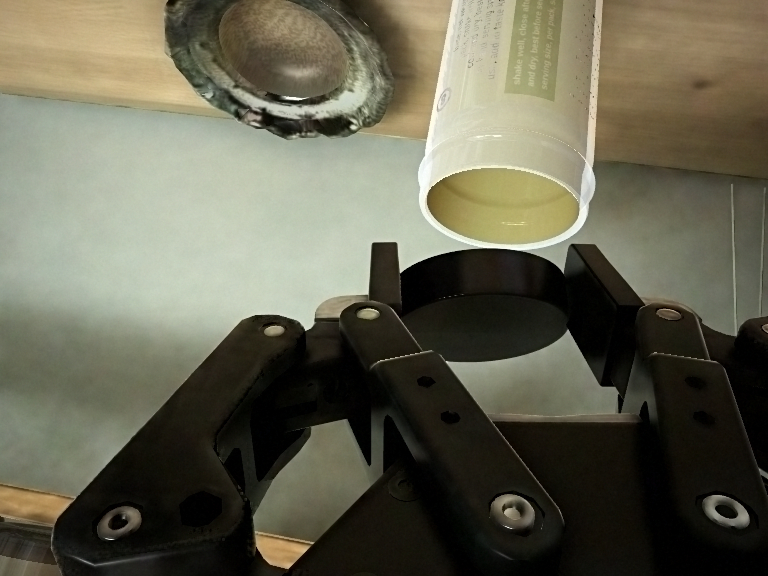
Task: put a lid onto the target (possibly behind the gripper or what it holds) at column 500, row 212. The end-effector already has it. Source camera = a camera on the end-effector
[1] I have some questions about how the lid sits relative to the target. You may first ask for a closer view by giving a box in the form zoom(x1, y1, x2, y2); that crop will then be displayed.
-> zoom(310, 40, 700, 430)
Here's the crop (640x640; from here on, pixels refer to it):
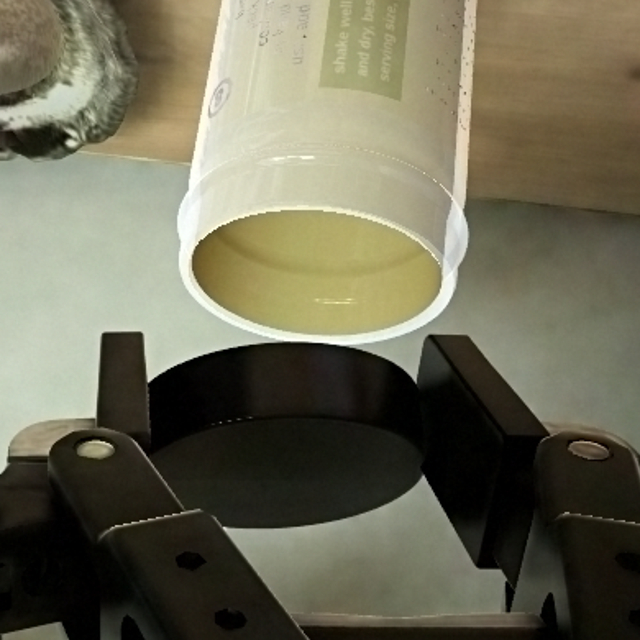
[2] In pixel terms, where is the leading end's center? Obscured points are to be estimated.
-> [271, 413]
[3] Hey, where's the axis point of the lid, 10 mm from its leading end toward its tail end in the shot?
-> [275, 465]
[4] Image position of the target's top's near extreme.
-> [324, 202]
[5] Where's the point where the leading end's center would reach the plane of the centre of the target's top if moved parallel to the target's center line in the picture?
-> [282, 329]
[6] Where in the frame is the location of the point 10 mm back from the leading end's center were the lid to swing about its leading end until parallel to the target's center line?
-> [264, 466]
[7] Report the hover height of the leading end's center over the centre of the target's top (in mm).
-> 16.9 mm
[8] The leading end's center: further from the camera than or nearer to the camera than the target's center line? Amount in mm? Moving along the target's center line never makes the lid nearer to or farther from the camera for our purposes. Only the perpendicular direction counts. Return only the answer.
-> further, 17.7 mm
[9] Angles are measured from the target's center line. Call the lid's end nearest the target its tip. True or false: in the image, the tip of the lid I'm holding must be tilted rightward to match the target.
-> True
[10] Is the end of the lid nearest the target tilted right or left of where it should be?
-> left
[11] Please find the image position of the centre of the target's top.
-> [312, 283]
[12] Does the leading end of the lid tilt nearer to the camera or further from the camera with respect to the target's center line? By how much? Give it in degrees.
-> further, 4°
